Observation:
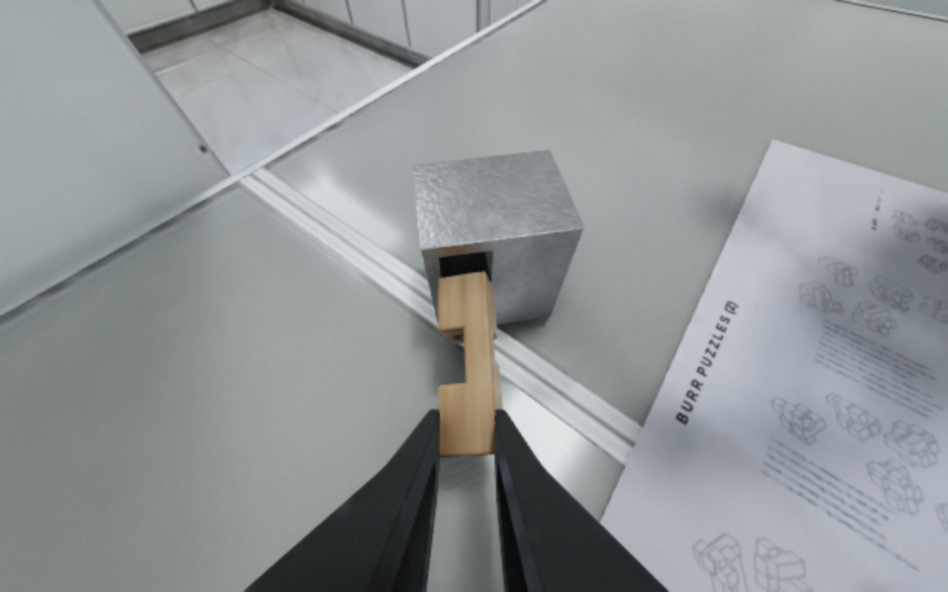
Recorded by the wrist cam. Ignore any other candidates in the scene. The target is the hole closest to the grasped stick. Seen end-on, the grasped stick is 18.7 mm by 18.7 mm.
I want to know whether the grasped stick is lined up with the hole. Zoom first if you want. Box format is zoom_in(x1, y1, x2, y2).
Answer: zoom_in(310, 210, 600, 500)
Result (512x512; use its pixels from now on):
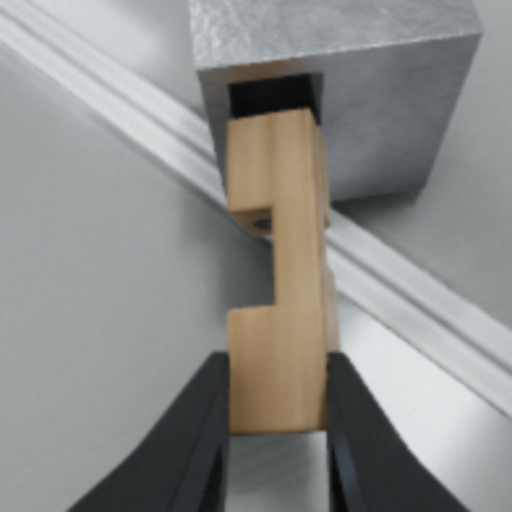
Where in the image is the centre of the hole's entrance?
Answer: (276, 107)
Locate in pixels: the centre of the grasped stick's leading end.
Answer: (277, 131)
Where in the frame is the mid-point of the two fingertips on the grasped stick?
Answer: (278, 378)
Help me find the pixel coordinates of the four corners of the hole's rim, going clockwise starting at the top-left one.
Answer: (224, 84), (323, 71), (320, 127), (234, 139)
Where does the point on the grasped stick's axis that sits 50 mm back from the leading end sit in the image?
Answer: (287, 363)
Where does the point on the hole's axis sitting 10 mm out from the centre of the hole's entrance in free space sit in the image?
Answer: (282, 144)
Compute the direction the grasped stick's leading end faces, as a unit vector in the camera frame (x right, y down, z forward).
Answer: [-0.04, -0.90, 0.43]
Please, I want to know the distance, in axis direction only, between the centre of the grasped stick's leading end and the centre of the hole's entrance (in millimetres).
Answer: 3 mm
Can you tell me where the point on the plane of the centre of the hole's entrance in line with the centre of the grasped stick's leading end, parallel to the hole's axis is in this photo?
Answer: (276, 120)
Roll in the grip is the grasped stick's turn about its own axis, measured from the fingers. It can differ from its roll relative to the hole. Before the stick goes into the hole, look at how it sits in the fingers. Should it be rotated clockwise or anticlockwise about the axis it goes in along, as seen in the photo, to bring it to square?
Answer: It should be rotated clockwise.
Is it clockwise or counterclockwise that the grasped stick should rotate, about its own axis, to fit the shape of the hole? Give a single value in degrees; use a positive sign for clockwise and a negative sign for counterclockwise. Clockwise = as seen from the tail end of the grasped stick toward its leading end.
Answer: 13
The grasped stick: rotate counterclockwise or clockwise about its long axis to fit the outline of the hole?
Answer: clockwise
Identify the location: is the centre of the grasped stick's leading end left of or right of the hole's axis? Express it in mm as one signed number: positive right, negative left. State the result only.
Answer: -1
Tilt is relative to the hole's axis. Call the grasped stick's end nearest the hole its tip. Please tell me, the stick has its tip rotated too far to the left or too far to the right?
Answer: Too far to the right.
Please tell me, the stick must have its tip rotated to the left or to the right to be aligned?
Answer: To the left.
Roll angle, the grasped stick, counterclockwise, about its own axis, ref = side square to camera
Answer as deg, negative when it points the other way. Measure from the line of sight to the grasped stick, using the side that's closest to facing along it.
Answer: 13
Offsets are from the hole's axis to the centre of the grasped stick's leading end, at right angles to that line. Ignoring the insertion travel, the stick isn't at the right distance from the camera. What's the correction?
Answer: Bring it closer to the camera.
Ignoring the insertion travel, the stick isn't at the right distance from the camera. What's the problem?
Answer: It's too far from the camera.
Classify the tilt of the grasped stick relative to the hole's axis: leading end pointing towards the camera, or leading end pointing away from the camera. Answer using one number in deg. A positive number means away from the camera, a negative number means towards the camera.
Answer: -6
